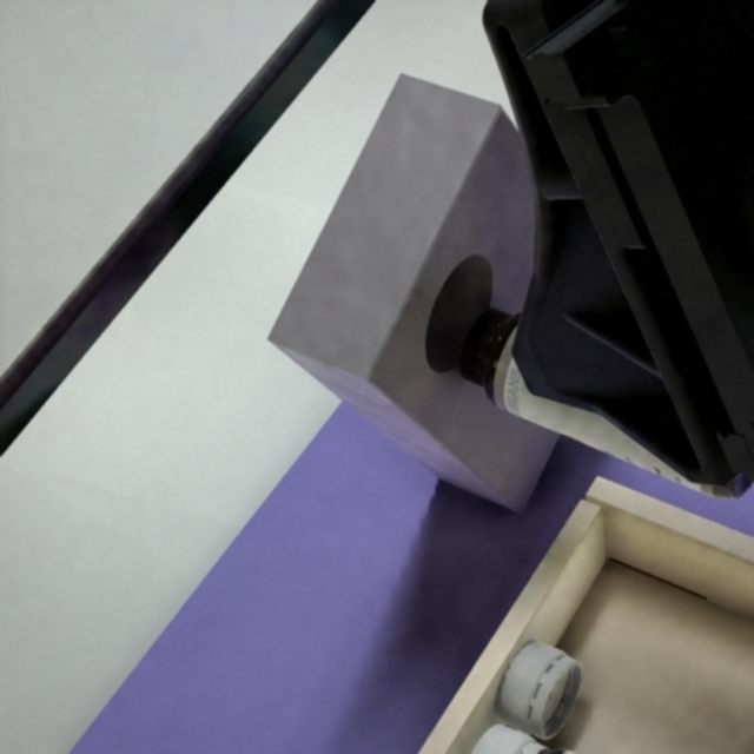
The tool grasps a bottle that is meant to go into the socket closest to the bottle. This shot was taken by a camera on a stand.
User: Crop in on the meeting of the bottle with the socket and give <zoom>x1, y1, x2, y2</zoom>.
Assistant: <zoom>260, 190, 600, 530</zoom>
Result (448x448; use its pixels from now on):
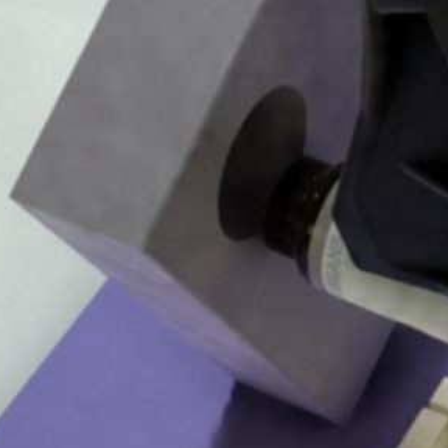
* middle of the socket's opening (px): (263, 163)
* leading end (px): (291, 203)
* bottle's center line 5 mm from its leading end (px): (315, 213)
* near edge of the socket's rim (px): (229, 150)
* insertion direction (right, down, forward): [-0.83, -0.34, 0.45]
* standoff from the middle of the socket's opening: 2.9 mm
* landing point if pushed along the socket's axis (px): (277, 198)

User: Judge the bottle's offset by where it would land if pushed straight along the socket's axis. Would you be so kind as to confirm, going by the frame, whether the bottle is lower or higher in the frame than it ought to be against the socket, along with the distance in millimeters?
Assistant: Lower, 4.7 mm

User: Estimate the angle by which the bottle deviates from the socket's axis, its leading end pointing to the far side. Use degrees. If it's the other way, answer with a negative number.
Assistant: 0

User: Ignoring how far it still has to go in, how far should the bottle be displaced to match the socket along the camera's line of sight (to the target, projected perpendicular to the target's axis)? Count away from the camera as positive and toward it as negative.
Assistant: -10.5 mm

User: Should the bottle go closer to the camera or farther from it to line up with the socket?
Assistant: Closer
